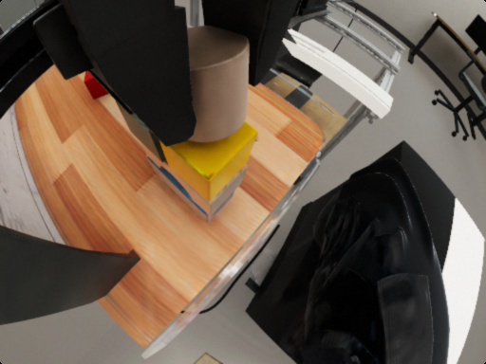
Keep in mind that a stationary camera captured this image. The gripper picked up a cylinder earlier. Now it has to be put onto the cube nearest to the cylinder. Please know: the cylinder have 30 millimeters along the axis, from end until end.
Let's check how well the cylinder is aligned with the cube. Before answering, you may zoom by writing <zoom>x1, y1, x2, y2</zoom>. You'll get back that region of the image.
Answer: <zoom>100, 10, 350, 260</zoom>
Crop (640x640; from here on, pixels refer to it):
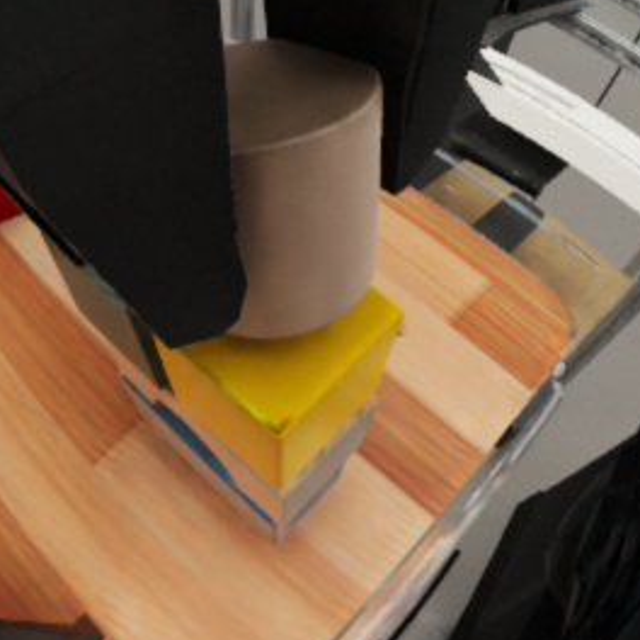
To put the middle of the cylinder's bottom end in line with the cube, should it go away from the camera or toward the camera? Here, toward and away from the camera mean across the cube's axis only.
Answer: Toward
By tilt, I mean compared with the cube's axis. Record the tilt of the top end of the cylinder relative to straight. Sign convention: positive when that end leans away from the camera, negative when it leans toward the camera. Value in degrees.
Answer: 5°
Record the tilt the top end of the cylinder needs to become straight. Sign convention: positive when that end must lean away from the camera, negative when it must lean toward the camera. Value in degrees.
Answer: -5°
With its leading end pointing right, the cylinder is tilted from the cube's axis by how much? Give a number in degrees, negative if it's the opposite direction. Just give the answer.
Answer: +8
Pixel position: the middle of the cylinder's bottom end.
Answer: (278, 263)
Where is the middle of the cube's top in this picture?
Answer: (277, 311)
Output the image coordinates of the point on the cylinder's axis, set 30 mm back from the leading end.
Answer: (249, 83)
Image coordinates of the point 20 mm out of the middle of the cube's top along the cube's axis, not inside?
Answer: (278, 219)
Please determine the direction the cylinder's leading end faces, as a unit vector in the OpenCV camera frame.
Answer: [-0.01, 0.43, 0.90]
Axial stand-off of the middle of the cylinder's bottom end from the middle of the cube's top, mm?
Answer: 4.9 mm
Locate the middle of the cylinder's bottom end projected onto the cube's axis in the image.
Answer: (277, 292)
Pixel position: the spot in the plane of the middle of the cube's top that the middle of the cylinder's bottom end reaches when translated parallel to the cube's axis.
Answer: (278, 283)
